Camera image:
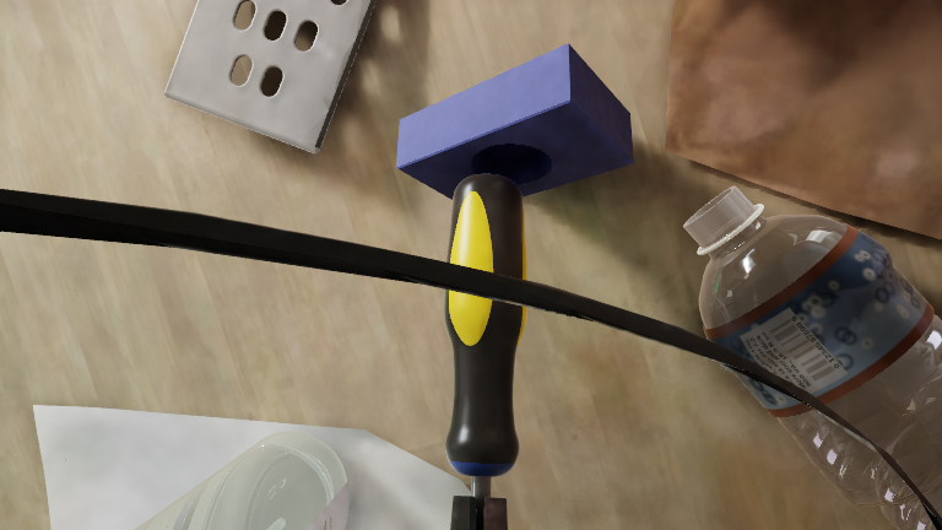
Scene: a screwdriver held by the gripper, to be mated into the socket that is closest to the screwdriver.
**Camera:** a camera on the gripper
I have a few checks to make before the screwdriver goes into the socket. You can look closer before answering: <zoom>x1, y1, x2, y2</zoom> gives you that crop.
<zoom>300, 0, 660, 360</zoom>
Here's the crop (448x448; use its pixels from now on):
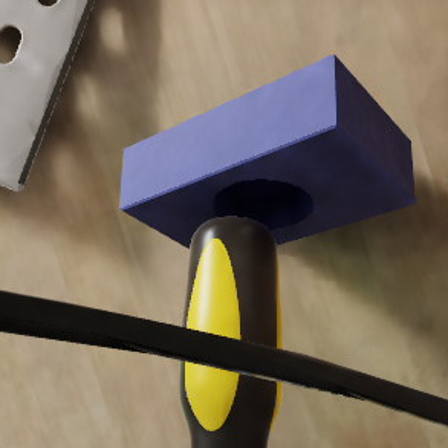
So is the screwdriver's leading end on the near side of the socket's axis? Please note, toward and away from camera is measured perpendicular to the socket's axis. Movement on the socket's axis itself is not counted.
No
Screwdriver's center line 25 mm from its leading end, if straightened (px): (232,306)
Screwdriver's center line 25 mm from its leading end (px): (231,308)
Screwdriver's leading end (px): (233,223)
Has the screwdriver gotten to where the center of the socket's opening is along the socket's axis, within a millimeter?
No
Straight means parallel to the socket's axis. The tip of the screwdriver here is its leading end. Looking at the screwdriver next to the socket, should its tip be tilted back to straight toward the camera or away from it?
Its tip should be tilted back away from the camera.
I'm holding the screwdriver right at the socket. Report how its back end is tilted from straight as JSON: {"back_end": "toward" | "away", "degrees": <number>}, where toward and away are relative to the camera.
{"back_end": "away", "degrees": 5}
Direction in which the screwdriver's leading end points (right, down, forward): [0.03, -0.97, 0.26]
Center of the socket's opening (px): (262,206)
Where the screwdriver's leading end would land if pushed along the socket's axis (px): (234,209)
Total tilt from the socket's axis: 5°
